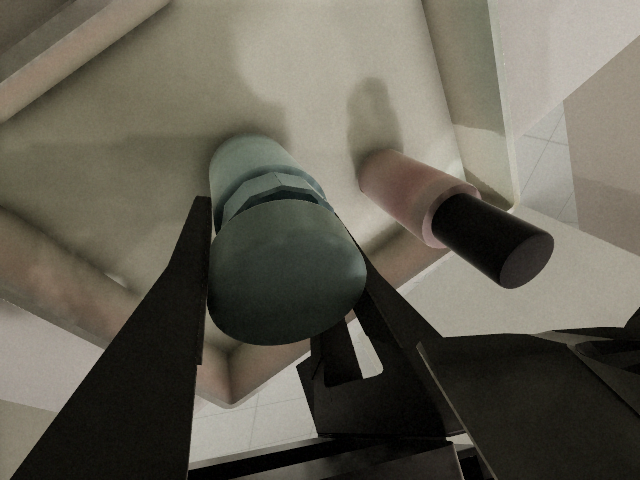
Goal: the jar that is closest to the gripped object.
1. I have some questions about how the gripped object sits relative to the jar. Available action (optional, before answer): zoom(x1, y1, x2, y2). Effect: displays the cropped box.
zoom(150, 100, 390, 340)
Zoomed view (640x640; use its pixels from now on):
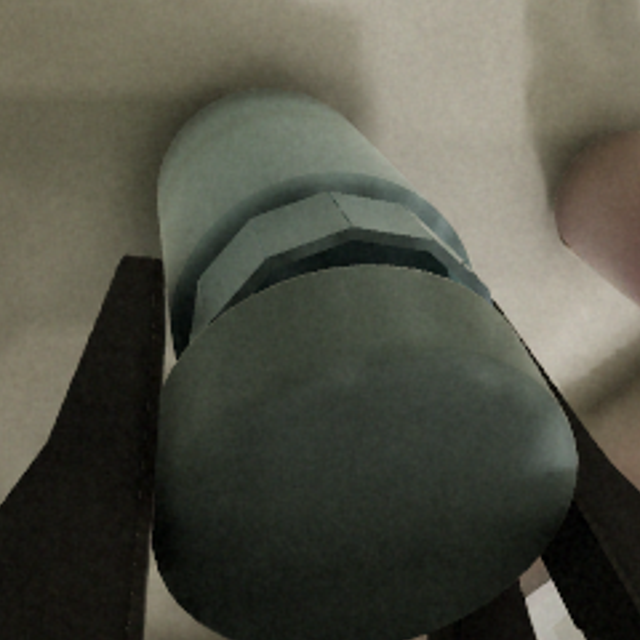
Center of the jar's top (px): (359, 377)
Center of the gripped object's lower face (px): (350, 423)
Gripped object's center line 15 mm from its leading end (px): (380, 522)
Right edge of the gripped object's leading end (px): (523, 355)
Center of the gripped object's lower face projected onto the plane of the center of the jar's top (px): (341, 401)

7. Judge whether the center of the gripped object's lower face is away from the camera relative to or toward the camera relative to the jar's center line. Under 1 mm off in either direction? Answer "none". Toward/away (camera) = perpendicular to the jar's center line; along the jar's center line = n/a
Away

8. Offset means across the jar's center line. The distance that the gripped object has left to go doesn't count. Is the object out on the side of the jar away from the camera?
Yes

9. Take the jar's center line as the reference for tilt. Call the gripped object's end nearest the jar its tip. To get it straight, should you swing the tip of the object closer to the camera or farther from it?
farther

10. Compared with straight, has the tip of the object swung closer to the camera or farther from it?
closer

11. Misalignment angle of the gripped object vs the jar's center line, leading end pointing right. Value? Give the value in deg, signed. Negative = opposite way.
+5
